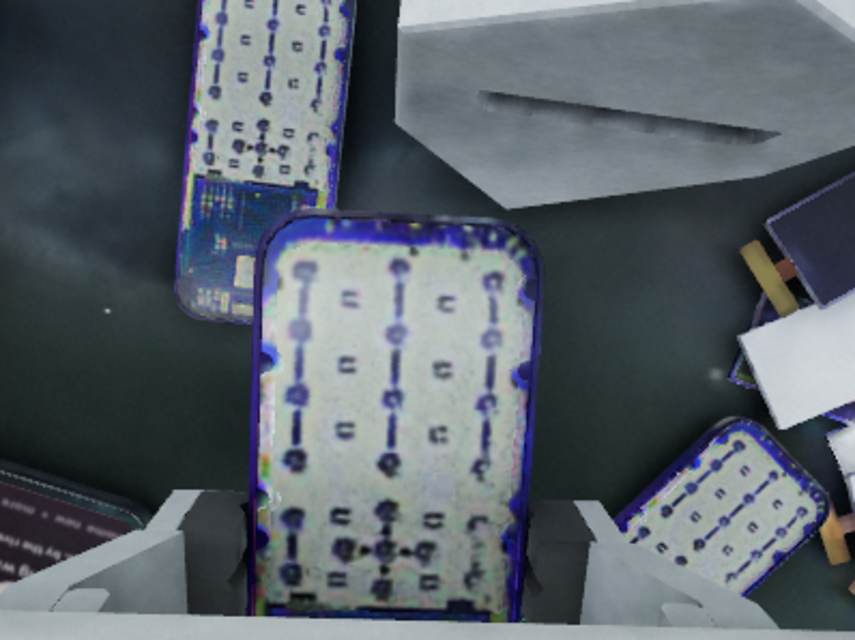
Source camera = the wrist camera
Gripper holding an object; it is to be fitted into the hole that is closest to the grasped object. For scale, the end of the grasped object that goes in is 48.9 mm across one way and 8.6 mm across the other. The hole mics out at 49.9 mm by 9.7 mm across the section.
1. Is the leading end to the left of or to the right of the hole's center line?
left

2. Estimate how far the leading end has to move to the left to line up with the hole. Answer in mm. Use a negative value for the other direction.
-34.3

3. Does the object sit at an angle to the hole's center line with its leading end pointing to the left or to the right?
left

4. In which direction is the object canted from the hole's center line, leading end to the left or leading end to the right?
left

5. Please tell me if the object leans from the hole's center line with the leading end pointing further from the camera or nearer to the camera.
nearer

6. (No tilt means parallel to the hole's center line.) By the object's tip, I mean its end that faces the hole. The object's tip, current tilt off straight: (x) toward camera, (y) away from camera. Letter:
x

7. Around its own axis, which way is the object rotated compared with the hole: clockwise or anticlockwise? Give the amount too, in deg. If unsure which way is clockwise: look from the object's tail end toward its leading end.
clockwise, 1 degree

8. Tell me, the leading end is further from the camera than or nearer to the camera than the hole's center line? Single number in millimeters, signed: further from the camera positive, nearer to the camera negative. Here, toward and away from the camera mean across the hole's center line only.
-5.1

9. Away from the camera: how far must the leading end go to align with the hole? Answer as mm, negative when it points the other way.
5.1
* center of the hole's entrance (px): (621, 120)
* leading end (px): (402, 214)
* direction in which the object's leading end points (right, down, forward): [0.05, -0.99, -0.12]
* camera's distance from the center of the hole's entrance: 11.8 cm
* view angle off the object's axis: 84 degrees
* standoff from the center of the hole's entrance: 20.4 mm
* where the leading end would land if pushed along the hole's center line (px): (417, 92)
